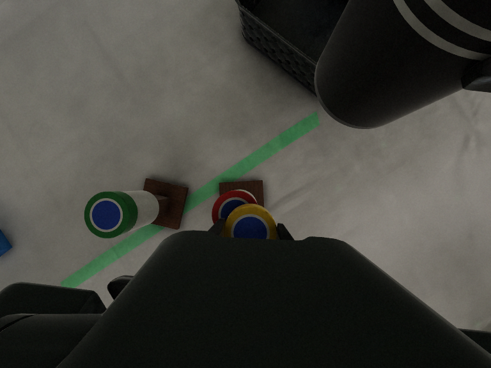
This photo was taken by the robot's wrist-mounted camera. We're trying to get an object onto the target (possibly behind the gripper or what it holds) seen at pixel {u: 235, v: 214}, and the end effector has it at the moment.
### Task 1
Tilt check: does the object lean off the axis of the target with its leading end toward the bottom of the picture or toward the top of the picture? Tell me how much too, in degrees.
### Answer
4 degrees up
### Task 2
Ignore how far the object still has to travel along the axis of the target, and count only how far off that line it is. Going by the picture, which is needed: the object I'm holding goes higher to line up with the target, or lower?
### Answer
higher
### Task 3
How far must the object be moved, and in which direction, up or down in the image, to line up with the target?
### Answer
10.2 mm up
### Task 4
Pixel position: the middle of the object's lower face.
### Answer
[250, 228]
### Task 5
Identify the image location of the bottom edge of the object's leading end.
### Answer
[250, 252]
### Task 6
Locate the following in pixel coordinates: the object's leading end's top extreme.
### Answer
[250, 203]
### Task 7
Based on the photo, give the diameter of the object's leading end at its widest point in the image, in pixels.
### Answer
50
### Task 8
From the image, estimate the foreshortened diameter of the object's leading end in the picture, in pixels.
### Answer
48
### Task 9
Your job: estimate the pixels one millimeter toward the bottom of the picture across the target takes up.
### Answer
1.2
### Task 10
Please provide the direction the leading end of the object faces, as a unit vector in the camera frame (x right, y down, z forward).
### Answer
[0.03, -0.07, 1.00]
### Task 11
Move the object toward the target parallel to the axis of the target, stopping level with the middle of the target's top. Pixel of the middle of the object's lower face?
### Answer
[250, 227]
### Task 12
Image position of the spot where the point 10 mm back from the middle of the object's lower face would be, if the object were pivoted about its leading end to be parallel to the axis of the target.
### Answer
[250, 230]
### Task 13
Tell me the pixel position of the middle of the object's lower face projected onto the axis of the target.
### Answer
[235, 215]
